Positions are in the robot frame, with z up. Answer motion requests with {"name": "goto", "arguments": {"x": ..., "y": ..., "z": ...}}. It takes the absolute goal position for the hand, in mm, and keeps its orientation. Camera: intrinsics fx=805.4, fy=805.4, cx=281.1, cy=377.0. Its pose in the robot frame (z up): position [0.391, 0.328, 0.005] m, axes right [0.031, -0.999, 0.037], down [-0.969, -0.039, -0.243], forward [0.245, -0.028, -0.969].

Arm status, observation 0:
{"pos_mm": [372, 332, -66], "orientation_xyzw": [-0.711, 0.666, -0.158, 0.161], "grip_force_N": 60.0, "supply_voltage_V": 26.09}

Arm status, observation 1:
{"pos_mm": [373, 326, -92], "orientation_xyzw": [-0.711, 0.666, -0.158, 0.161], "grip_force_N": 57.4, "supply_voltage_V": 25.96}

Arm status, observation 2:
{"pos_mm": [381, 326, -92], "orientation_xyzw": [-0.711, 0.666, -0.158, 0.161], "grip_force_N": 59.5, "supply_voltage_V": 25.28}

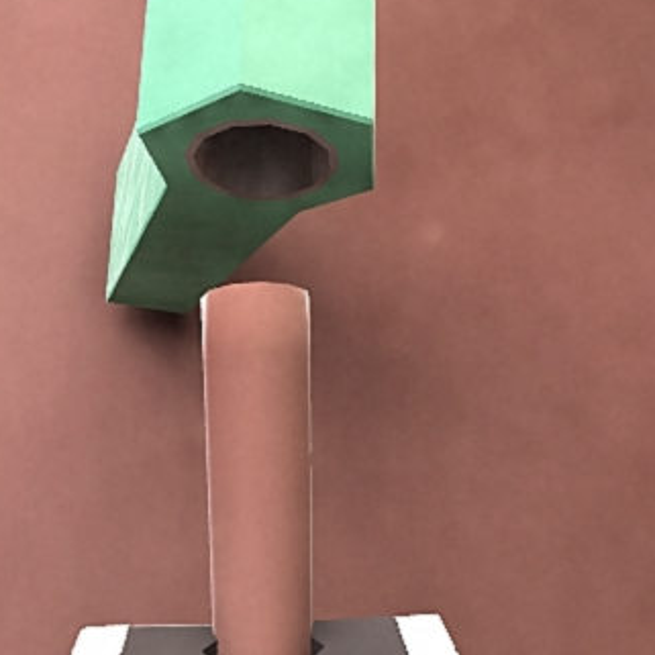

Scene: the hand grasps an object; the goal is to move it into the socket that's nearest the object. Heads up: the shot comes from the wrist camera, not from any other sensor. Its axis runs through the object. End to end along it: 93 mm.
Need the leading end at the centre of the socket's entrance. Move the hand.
{"name": "goto", "arguments": {"x": 401, "y": 326, "z": -99}}
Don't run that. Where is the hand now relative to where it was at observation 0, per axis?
[9, -6, -26]
